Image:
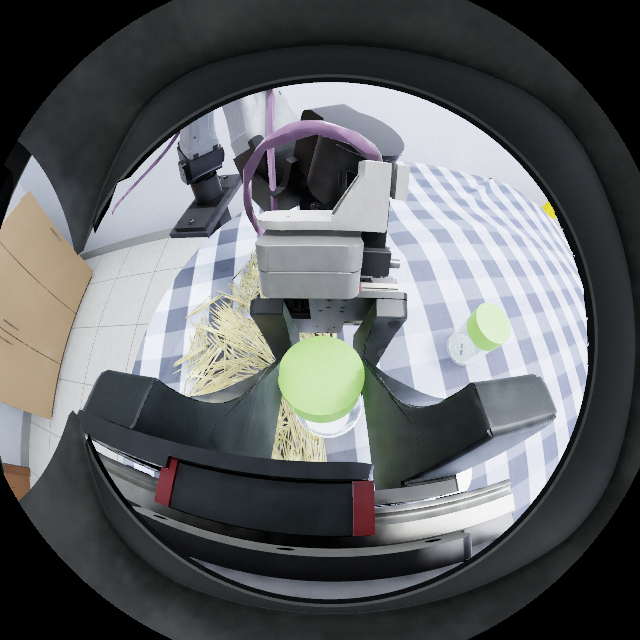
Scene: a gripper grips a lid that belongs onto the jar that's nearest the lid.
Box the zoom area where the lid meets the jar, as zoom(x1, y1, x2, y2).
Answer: zoom(240, 310, 400, 470)
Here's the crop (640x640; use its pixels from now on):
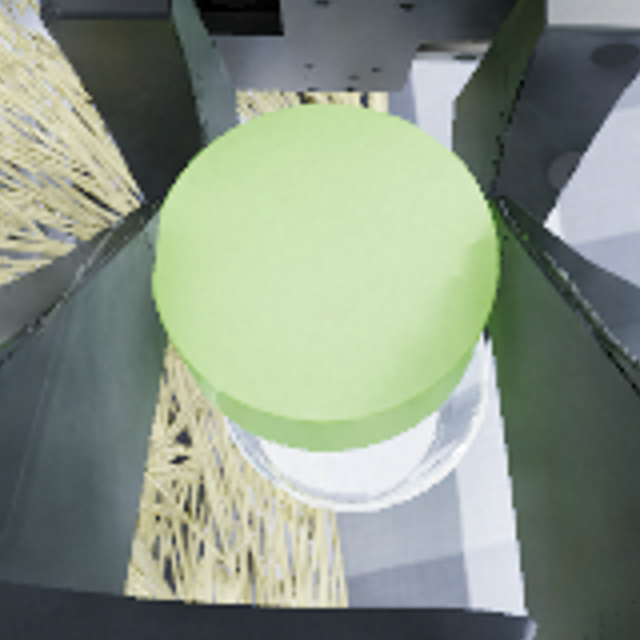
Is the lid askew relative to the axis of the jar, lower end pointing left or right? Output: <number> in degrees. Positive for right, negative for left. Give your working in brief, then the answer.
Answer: Lower end at (328, 303)
20 mm back along its center line: (324, 255)
If it were straight, that would be at (329, 272)
The difference has a component of 5.4 px left
At about 7.05 px/mm, that's 5.4 / 7.05 = 0.8 mm
Its tail end leans asin(0.8 / 20) = 2° that way, so its lower end points right
So: 2
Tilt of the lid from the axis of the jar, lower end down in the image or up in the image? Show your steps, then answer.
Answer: Lower end at (328, 303)
20 mm back along its center line: (324, 255)
If it were straight, that would be at (329, 272)
The difference has a component of 17.9 px up in the image
At about 6.76 px/mm, that's 17.9 / 6.76 = 2.6 mm
Its tail end leans asin(2.6 / 20) = 7° that way, so its lower end points down in the image
So: down
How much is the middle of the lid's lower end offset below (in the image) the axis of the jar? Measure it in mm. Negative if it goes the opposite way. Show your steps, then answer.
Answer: Lower end at (328, 303), jar at (353, 365)
Gap along the axis ≈ 9.8 mm
Pushed straight on, it lands at (327, 315)
Its miss has a component of 50.1 px up in the image
Scale that way ≈ 5.73 px/mm
Offset = 50.1 / 5.73 = 8.7 mm
So: -8.7
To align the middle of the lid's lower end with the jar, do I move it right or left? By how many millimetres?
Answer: right, 4.4 mm
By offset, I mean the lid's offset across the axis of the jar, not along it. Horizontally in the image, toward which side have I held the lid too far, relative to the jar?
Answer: The left.
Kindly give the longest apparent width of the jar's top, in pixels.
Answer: 273 px
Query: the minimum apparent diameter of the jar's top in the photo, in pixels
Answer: 261 px
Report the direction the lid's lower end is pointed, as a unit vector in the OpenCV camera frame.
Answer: [0.04, 0.58, 0.81]
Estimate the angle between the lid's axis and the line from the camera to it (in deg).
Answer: 20°
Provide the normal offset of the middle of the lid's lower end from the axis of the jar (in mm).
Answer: 9.8 mm
